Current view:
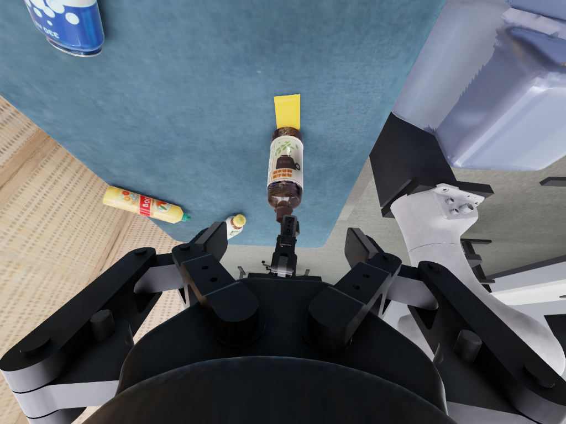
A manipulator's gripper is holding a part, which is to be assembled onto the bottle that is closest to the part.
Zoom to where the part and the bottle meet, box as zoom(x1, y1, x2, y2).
zoom(250, 150, 350, 250)
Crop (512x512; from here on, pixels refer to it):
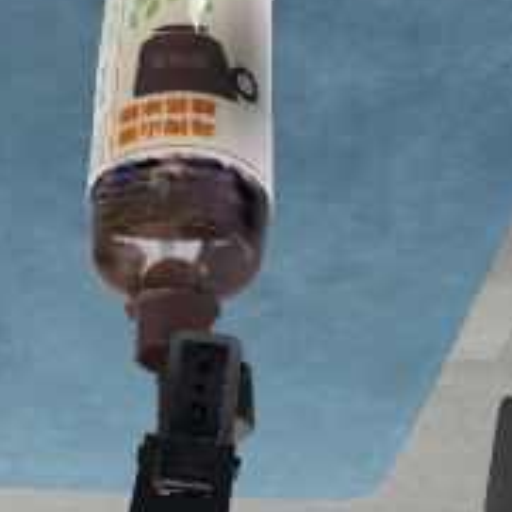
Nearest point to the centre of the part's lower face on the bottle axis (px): (170, 372)
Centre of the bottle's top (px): (170, 359)
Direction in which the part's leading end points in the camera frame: [-0.03, -0.86, 0.50]
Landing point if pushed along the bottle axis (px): (204, 362)
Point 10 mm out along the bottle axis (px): (169, 387)

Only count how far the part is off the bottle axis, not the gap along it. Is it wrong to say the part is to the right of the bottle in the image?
No

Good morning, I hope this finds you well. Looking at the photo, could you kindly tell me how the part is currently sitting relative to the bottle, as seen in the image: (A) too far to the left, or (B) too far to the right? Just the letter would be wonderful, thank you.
B
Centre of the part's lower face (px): (203, 375)
